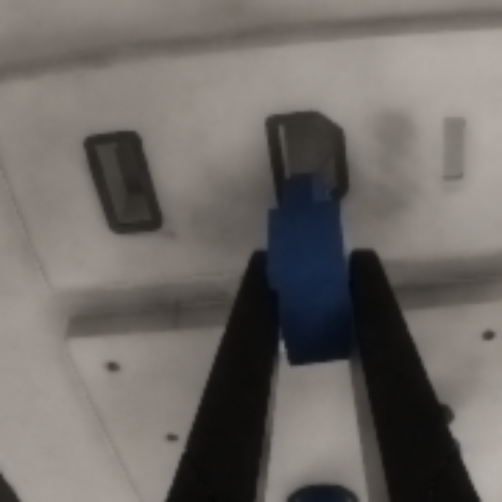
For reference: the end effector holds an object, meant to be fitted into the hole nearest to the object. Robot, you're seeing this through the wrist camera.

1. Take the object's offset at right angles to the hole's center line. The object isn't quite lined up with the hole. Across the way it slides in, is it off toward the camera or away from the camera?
away

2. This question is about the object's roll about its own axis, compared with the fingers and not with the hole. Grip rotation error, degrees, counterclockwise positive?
+8°
